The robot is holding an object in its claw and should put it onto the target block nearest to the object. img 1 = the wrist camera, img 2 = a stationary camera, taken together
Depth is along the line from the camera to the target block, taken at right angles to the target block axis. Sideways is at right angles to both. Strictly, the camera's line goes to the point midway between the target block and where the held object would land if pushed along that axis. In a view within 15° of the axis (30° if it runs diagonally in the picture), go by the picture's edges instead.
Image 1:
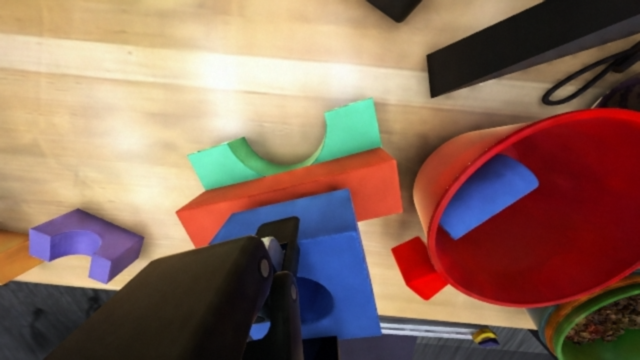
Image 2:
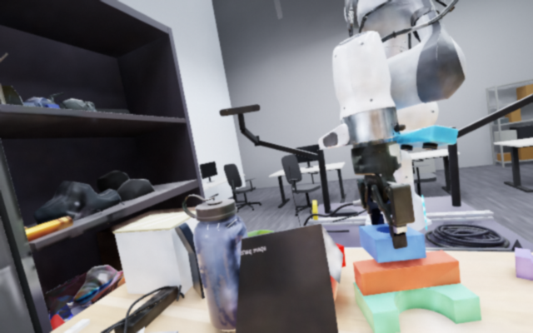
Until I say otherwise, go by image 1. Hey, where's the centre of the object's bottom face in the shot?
x=305, y=246

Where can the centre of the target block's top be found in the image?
x=286, y=213

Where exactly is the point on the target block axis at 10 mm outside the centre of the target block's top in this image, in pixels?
x=283, y=221

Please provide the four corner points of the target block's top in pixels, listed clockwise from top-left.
x=172, y=213, x=396, y=159, x=404, y=213, x=198, y=256

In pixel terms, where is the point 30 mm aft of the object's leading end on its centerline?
x=299, y=287

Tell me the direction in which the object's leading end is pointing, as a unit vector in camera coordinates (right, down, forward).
[0.05, -0.43, 0.90]

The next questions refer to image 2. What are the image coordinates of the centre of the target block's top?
x=402, y=260

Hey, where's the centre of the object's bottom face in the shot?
x=390, y=251

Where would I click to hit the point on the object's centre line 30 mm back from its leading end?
x=388, y=234

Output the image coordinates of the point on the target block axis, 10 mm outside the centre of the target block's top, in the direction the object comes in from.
x=402, y=255

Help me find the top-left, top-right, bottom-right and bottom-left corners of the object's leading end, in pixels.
x=360, y=245, x=401, y=241, x=426, y=258, x=377, y=263

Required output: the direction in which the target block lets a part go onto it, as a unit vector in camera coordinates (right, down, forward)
[0.16, 0.98, 0.10]

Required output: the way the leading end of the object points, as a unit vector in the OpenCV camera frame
[0.12, 0.99, 0.02]

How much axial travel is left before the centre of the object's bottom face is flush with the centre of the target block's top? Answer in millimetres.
5 mm

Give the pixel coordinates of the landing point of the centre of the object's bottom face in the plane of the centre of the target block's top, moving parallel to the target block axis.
x=390, y=254

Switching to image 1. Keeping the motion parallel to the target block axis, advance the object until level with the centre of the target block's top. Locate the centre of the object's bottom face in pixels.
x=306, y=242

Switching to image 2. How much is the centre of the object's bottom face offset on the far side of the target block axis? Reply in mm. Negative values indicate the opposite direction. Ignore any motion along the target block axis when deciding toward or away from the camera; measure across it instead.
20

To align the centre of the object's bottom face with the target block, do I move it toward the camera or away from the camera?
Toward

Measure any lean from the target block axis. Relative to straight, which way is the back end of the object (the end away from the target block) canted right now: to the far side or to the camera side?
Far side

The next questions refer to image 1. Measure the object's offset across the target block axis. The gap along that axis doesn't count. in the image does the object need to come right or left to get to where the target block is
left

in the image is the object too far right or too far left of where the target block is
too far right
